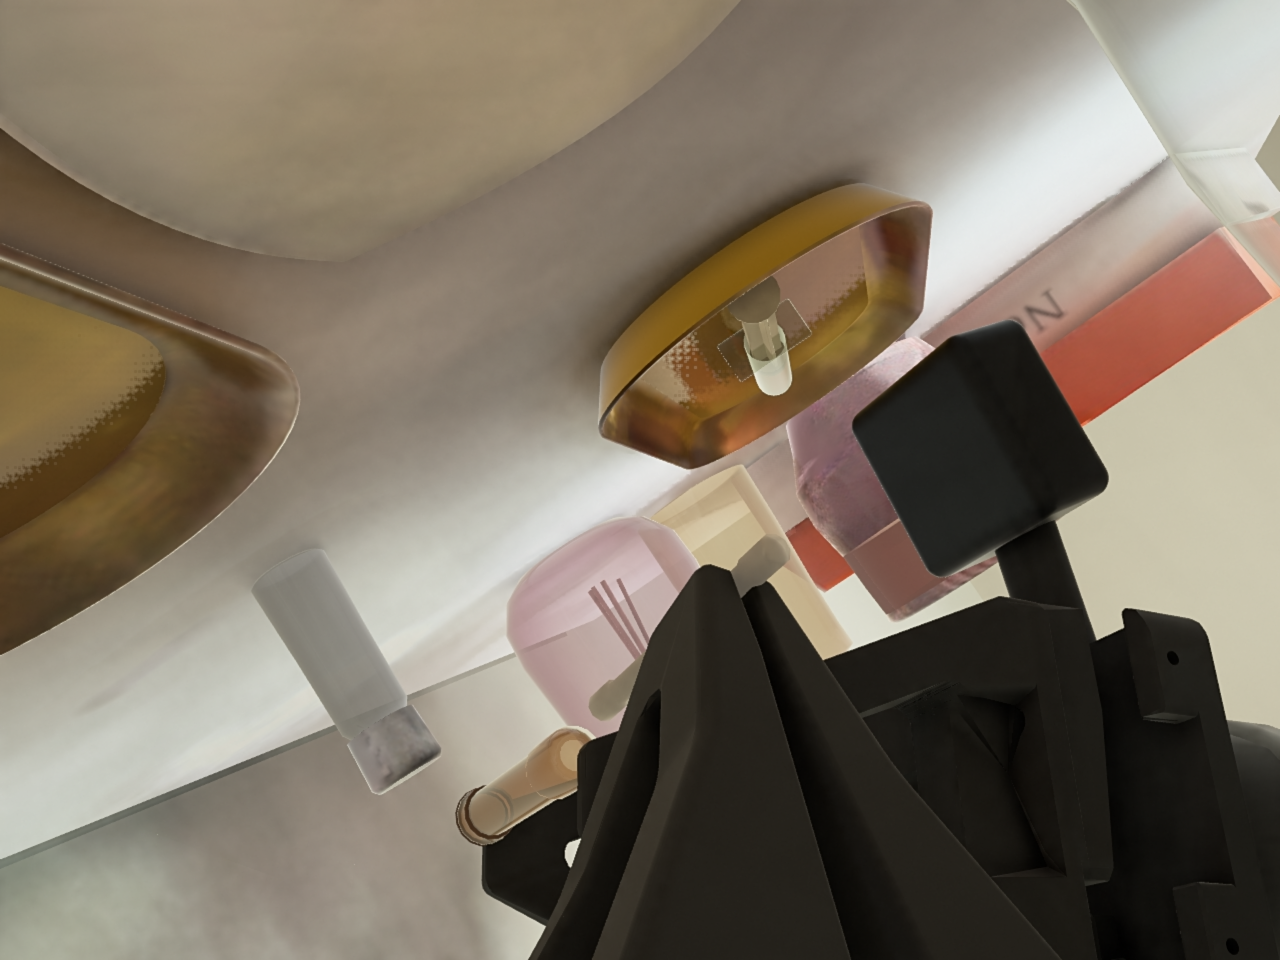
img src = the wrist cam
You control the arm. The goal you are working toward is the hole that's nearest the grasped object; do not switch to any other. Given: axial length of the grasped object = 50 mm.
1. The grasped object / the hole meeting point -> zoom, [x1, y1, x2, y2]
[440, 640, 650, 850]
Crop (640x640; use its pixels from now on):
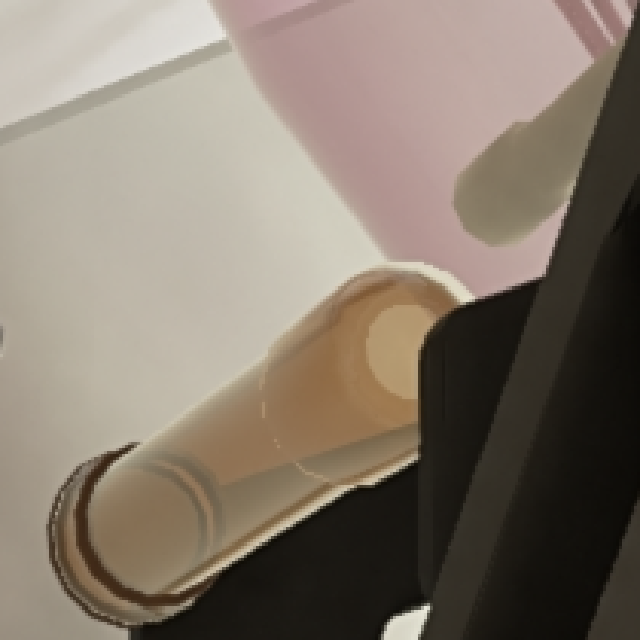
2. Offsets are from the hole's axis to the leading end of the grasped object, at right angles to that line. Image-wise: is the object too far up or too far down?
Too far down
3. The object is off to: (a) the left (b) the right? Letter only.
a
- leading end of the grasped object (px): (495, 203)
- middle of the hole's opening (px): (410, 352)
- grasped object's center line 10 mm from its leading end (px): (580, 125)
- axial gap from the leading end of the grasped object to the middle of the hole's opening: 24.6 mm
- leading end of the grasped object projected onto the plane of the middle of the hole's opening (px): (314, 366)
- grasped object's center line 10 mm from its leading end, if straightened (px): (580, 126)
